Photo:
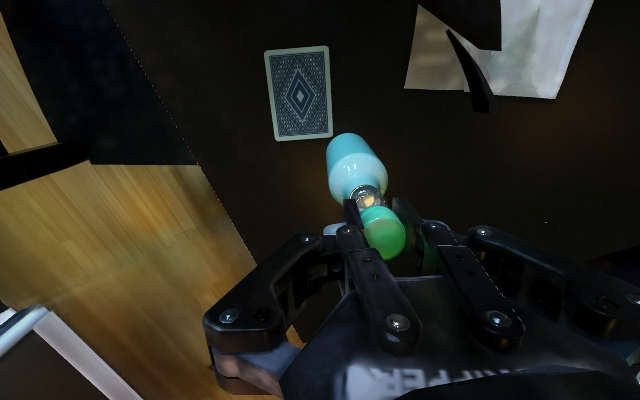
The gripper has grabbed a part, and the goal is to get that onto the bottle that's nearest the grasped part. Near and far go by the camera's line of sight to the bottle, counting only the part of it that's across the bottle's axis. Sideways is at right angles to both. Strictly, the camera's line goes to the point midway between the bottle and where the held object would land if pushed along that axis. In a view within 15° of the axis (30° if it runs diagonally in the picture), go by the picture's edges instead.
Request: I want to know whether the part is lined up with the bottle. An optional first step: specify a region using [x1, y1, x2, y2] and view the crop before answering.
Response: [310, 180, 410, 280]
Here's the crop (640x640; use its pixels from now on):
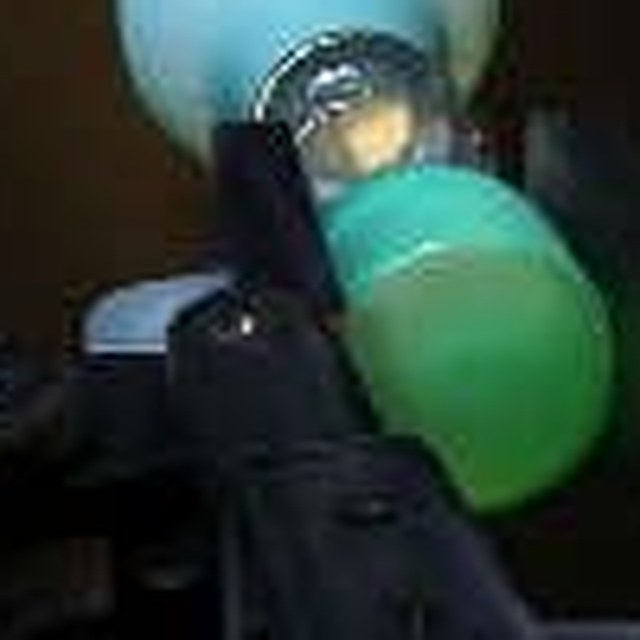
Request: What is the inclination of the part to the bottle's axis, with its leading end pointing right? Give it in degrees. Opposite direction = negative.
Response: -3.6
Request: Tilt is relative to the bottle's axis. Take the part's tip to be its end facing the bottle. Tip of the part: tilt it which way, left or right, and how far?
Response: 3.6° to the right
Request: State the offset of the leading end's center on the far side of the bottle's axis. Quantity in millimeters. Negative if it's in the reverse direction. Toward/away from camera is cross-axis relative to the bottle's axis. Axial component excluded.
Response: 1.8
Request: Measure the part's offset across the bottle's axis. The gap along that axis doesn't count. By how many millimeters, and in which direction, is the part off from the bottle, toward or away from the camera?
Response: 1.8 mm away from the camera
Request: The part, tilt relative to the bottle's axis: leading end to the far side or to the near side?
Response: Far side
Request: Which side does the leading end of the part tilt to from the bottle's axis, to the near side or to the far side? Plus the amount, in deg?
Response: Far side, 9.2°
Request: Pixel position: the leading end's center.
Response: (421, 297)
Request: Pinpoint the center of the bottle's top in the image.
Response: (404, 260)
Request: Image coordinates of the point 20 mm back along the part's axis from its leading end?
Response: (469, 378)
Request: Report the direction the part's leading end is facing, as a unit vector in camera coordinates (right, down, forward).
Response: [0.00, -0.23, 0.97]
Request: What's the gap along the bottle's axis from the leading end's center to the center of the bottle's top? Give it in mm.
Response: 4.1 mm
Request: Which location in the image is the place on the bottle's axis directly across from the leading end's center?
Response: (413, 281)
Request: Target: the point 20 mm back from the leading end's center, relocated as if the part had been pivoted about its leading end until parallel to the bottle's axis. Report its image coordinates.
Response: (468, 416)
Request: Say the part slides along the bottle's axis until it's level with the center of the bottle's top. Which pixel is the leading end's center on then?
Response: (412, 275)
